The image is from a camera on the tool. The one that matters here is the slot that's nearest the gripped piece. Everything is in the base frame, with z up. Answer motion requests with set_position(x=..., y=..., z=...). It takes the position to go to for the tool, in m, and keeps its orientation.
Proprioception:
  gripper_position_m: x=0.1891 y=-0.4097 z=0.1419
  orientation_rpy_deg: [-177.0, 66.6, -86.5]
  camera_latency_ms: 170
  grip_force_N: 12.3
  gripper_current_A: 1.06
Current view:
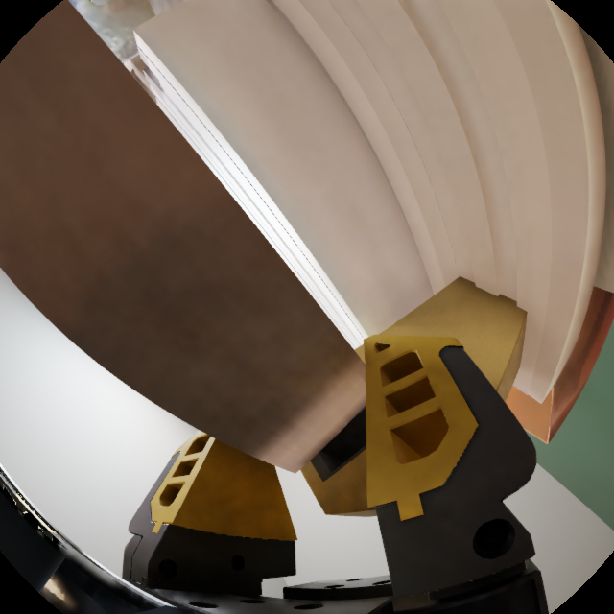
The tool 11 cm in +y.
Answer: set_position(x=0.1891, y=-0.2997, z=0.1419)
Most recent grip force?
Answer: 12.3 N
